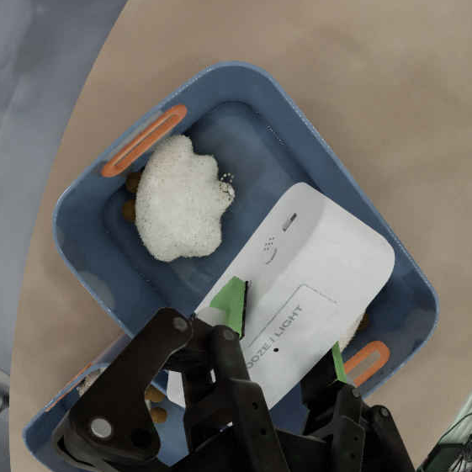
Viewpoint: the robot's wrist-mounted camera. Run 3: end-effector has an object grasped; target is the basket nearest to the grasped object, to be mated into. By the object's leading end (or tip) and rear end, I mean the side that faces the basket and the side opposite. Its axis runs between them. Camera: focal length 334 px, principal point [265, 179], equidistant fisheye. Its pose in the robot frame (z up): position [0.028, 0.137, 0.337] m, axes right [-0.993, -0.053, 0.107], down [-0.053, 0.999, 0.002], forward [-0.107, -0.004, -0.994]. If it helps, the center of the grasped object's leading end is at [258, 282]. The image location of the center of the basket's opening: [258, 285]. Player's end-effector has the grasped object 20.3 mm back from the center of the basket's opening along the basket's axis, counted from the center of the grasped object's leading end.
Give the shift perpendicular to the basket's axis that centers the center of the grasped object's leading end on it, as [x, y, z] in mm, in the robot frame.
[-1.8, 8.1, 0.0]
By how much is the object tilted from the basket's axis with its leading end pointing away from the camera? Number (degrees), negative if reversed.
-9.4
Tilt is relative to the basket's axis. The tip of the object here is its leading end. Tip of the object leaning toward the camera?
Yes
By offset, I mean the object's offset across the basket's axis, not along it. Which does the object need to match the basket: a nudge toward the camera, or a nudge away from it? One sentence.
It needs a nudge away from the camera.
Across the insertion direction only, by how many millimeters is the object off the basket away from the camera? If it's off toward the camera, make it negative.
-8.3 mm
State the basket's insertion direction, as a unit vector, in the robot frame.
[0.00, 0.00, -1.00]
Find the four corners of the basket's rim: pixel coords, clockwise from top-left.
[39, 220], [240, 45], [447, 315], [274, 452]
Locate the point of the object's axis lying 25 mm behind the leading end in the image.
[264, 302]
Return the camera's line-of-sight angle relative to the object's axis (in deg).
27.9°
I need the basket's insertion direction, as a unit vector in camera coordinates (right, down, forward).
[-0.11, 0.00, 0.99]
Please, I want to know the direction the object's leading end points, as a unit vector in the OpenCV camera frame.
[-0.15, -0.16, 0.98]
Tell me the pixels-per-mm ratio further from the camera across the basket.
1.3
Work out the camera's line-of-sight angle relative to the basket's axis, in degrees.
18.9°
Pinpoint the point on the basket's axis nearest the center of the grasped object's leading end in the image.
[261, 294]
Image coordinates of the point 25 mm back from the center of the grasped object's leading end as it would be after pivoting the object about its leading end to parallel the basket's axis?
[262, 296]
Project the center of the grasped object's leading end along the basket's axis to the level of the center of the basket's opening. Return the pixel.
[256, 273]
